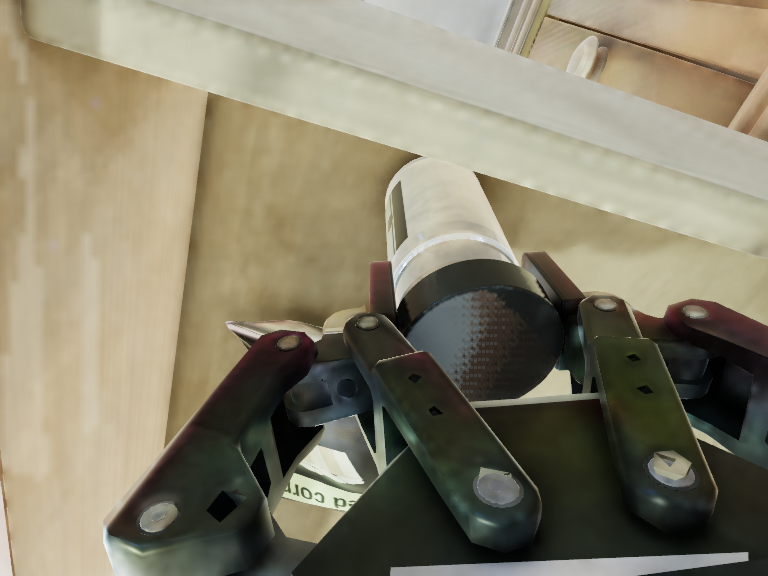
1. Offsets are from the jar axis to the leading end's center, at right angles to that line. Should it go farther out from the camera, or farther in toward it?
Farther out from the camera, 2.4 mm.
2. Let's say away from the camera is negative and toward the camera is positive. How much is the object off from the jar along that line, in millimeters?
+2.4 mm
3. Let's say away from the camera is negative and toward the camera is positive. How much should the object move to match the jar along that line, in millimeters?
-2.4 mm
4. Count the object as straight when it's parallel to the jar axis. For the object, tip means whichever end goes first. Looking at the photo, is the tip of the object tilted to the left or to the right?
To the left.
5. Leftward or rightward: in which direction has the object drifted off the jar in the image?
Rightward
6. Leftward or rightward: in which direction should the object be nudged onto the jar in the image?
Leftward
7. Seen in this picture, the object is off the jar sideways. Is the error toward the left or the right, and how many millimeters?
Toward the right, 1.6 mm
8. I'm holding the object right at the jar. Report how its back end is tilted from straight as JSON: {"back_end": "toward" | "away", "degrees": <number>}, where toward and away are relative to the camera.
{"back_end": "away", "degrees": 4}
